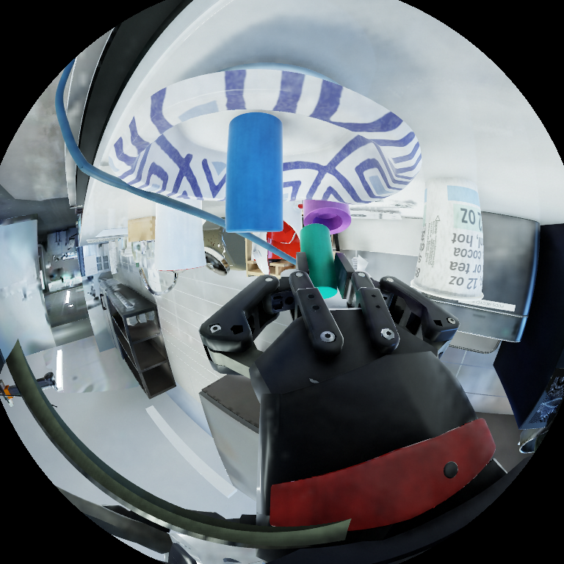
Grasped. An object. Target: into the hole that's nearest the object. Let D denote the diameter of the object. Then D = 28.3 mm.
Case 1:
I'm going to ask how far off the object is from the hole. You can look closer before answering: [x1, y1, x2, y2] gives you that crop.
[240, 170, 370, 300]
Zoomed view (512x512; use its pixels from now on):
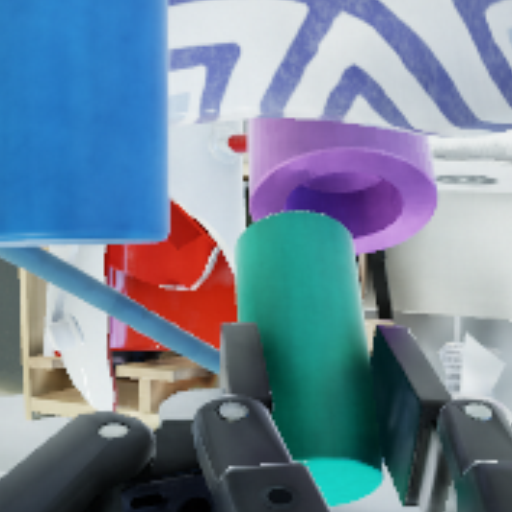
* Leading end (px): (293, 246)
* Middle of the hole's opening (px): (344, 207)
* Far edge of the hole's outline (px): (344, 239)
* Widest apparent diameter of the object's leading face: 119 px
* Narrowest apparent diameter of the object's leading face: 72 px
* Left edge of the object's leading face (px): (234, 252)
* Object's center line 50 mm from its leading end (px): (311, 439)
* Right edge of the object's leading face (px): (352, 241)
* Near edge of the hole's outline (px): (343, 172)
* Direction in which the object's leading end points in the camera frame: [0.00, -0.91, 0.41]
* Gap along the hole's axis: 13.2 mm
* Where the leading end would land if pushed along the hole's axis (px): (291, 201)

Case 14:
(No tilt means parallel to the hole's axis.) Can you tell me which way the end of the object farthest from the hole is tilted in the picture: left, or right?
Right

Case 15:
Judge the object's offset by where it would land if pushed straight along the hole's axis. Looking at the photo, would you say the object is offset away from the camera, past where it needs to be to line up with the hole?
No

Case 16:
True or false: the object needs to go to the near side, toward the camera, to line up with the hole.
False

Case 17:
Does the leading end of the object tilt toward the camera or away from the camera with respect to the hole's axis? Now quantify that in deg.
Away, 5 deg

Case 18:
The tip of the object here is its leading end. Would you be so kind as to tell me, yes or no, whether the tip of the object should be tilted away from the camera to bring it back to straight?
No
